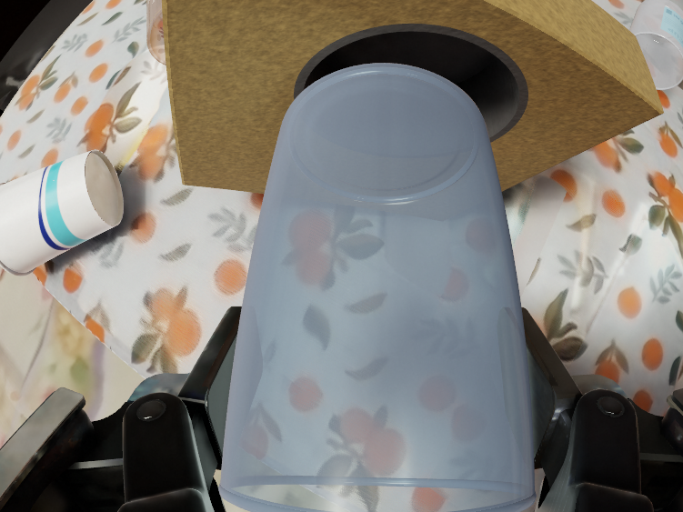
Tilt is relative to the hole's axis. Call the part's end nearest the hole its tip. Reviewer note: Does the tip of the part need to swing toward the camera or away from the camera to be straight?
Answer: The tip needs to swing 14.5° toward the camera.
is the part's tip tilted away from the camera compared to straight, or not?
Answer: yes
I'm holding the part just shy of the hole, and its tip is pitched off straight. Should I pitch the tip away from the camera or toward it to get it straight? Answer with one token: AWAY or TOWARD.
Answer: TOWARD
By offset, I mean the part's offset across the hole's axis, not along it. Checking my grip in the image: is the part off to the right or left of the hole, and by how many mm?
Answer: Left, 9 mm
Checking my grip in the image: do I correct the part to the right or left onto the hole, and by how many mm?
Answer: Right, 9 mm
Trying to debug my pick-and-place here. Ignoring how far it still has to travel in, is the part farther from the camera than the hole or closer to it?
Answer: Farther
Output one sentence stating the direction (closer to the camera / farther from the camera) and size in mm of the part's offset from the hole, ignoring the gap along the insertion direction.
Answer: The part is 2 mm farther from the camera.
